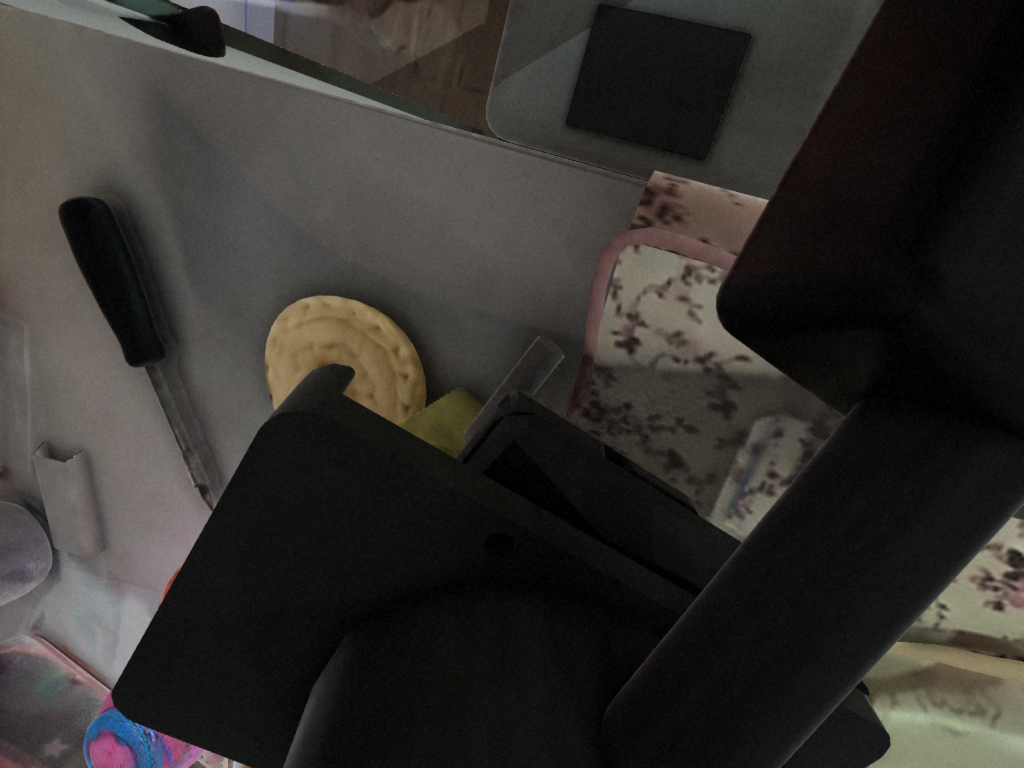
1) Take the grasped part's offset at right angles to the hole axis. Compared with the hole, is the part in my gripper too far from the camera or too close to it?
It's too far from the camera.

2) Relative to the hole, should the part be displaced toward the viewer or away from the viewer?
Toward the viewer

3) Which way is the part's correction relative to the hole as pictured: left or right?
Left

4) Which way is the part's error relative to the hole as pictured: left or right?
Right

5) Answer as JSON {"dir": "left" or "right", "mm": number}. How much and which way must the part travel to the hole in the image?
{"dir": "left", "mm": 4.0}
